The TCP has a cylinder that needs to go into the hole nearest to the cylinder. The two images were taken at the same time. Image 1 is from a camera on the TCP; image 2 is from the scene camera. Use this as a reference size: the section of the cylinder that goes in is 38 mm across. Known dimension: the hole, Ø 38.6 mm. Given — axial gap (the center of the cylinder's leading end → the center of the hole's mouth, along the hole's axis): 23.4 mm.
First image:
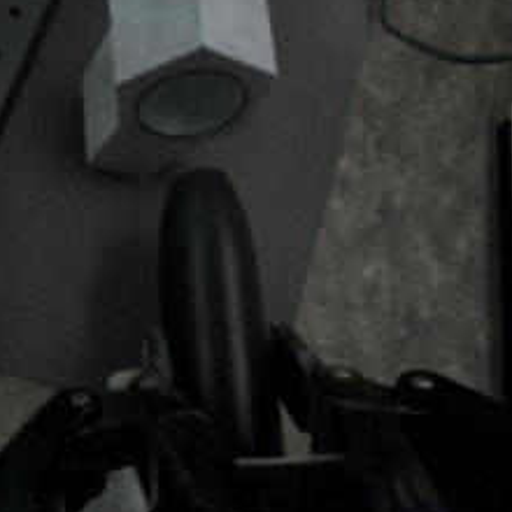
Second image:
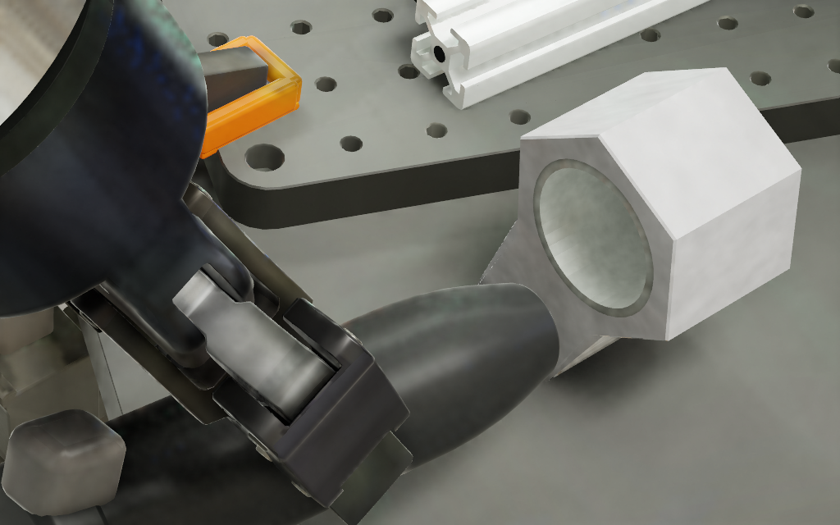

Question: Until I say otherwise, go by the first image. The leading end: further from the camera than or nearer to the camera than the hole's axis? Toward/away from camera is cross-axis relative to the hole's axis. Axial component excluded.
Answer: further
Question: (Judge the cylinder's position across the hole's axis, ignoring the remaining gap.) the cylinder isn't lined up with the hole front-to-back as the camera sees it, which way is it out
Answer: back, away from the camera
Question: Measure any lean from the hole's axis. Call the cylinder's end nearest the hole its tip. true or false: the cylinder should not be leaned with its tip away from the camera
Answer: true
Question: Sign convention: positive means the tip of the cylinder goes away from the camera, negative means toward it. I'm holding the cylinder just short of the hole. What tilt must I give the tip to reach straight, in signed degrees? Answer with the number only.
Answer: -6
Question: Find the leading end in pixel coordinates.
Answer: (198, 182)
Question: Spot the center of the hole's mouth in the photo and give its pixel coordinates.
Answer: (190, 107)
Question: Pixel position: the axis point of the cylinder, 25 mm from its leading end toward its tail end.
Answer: (204, 240)
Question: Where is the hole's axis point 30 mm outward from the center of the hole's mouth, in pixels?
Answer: (198, 182)
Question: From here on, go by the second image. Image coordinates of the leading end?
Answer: (529, 328)
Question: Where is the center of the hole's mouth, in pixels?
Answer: (592, 238)
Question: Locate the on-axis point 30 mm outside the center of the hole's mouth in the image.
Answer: (503, 287)
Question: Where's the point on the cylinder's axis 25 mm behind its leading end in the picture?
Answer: (453, 362)
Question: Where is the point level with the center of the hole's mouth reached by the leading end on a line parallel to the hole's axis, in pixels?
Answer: (597, 290)
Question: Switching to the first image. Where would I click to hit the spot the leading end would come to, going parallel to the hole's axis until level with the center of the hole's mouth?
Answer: (192, 129)
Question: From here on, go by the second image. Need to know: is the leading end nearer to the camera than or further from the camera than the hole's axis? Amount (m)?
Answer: 0.0094 m further
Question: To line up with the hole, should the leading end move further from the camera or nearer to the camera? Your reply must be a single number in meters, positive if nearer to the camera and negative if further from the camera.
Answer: 0.0094
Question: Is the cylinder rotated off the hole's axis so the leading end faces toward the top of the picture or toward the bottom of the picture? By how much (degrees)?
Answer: 5° down
